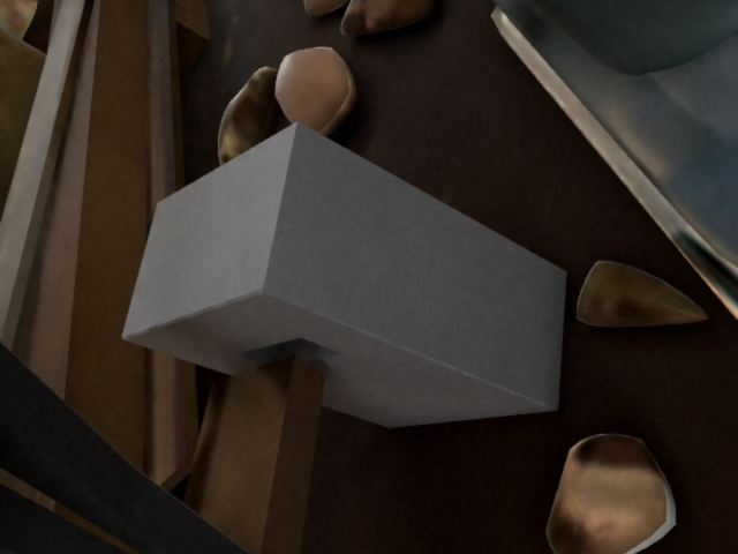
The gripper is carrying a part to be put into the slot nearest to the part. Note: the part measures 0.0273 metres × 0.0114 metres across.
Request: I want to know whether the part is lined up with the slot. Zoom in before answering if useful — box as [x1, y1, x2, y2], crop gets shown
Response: [110, 244, 420, 554]
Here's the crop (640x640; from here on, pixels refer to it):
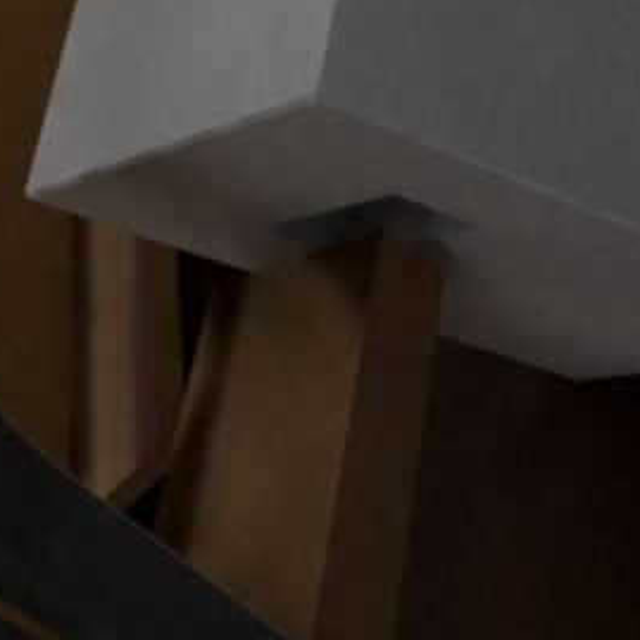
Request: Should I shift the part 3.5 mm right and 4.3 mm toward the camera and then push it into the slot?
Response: Not yet. Tilt the part's tail end 16.8° away from the camera, pivoting on its leading end. Turn it 11.4° counterclockwise, as seen from its tail end. Then make that move, and slide it straight in.
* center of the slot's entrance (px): [366, 227]
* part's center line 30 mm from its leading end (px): [280, 517]
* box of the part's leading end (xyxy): [211, 226, 445, 329]
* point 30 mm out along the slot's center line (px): [318, 483]
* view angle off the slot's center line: 74.2°
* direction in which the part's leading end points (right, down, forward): [0.09, -0.78, 0.62]
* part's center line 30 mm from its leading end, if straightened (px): [276, 537]
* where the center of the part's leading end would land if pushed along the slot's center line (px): [335, 231]
